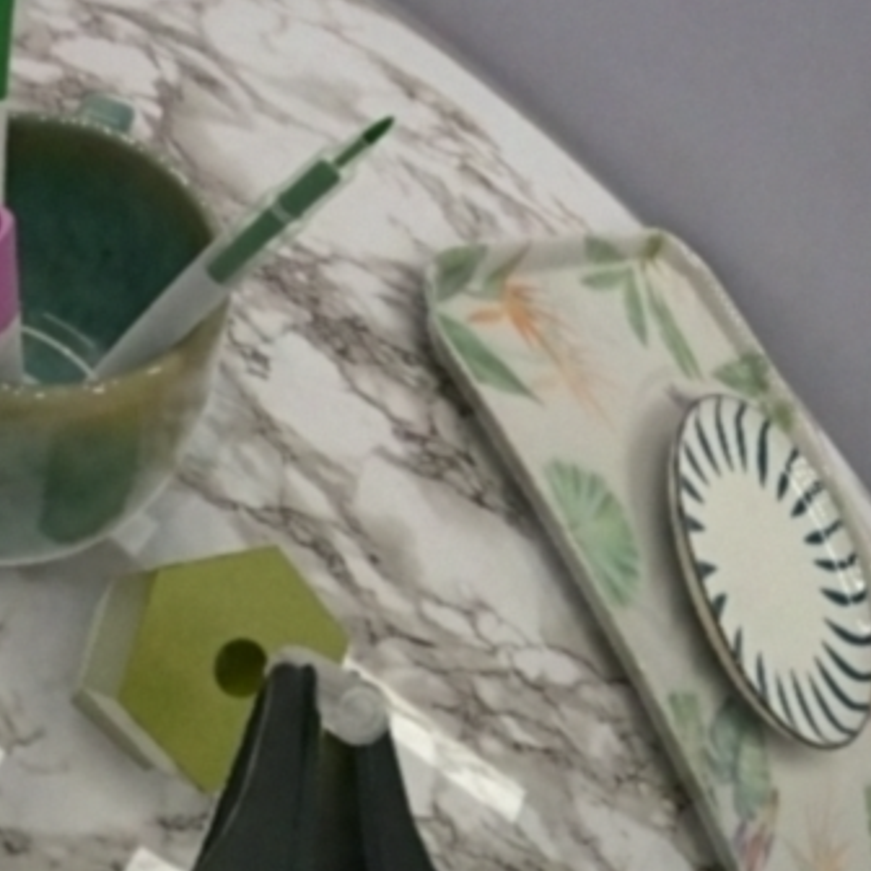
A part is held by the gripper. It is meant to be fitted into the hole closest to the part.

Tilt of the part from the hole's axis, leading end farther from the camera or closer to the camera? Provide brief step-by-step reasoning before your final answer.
Leading end at [291, 673]
30 mm back along its center line: [339, 700]
If it were straight, that would be at [383, 686]
The difference has a component of 37.8 px closer to the camera
At about 5.51 px/mm, that's 37.8 / 5.51 = 6.9 mm
Its tail end leans asin(6.9 / 30) = 13° that way, so its leading end points farther from the camera
Answer: Farther
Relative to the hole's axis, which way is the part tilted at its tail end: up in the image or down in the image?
Down
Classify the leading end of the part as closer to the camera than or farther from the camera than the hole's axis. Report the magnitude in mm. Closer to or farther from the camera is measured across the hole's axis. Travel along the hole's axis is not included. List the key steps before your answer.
Leading end at [291, 673], hole at [241, 668]
Gap along the axis ≈ 33.4 mm
Pushed straight in, it lands at [222, 662]
Its miss has a component of 19.9 px closer to the camera
Scale that way ≈ 4.05 px/mm
Offset = 19.9 / 4.05 = 4.9 mm
Answer: Closer, 4.9 mm
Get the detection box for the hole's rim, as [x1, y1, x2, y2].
[213, 638, 269, 698]
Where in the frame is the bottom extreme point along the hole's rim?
[237, 698]
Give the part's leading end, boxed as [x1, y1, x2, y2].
[264, 645, 319, 700]
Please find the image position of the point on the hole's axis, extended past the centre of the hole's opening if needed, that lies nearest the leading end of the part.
[314, 679]
